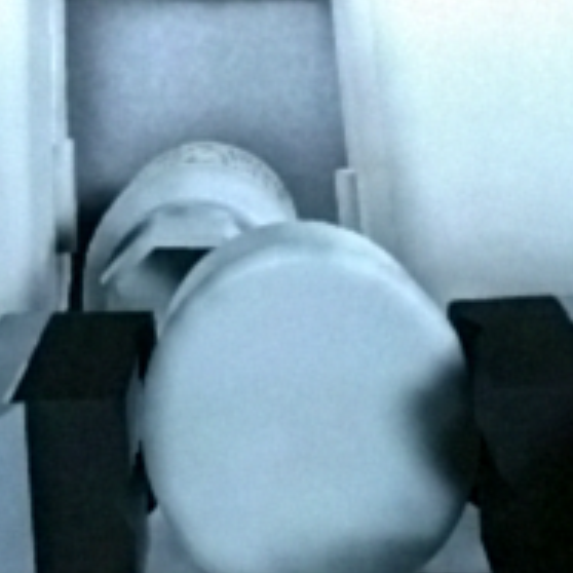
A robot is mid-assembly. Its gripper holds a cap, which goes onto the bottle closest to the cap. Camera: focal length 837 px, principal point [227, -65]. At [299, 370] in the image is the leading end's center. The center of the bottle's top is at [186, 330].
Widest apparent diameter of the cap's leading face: 312 px
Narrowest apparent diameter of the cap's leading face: 288 px
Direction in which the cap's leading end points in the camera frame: [0.02, 0.19, 0.98]
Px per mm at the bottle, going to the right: 8.1
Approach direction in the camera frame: [0.03, 0.12, 0.99]
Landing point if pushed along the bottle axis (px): [291, 314]
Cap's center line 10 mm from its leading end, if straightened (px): [306, 414]

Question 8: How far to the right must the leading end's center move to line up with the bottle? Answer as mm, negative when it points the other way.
-12.9

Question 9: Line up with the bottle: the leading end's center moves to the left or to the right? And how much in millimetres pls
12.9 mm left

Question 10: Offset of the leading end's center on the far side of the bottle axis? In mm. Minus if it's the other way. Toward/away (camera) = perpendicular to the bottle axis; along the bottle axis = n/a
-2.5

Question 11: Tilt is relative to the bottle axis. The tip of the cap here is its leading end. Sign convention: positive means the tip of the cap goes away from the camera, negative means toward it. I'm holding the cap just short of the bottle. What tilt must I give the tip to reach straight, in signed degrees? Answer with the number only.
-4

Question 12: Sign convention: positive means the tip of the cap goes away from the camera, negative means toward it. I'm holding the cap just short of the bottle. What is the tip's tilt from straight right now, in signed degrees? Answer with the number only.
4
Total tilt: 4°
